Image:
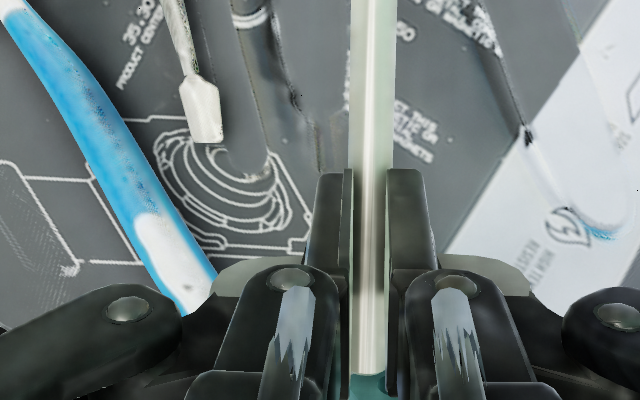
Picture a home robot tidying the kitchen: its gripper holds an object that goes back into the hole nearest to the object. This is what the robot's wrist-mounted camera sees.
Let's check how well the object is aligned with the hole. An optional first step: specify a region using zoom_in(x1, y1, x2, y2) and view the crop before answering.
zoom_in(230, 130, 500, 400)
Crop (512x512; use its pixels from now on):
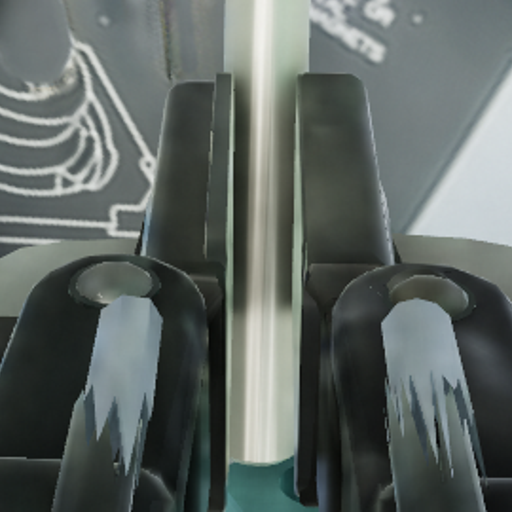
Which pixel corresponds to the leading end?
(257, 453)
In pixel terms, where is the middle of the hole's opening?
(326, 484)
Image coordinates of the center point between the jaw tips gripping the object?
(263, 173)
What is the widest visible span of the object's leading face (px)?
81
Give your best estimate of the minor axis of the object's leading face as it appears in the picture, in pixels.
31
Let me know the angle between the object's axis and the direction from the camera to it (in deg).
68
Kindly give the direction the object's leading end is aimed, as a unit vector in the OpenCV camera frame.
[-0.01, 0.99, 0.15]
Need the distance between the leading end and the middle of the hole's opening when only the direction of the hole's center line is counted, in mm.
4
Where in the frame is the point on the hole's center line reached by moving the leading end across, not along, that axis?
(327, 448)
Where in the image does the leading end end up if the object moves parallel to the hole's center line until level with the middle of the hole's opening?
(256, 490)
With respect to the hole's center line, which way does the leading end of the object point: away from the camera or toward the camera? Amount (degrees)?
6 degrees toward
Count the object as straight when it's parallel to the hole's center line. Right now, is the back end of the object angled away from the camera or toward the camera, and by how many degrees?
Away from the camera, 6 degrees
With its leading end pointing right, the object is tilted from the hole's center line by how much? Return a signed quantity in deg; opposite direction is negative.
0
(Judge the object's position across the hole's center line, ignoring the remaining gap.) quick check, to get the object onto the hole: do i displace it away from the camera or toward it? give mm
away from the camera, 2 mm
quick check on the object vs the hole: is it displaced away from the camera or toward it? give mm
toward the camera, 2 mm
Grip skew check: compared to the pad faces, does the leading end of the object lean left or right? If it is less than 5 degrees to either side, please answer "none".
none
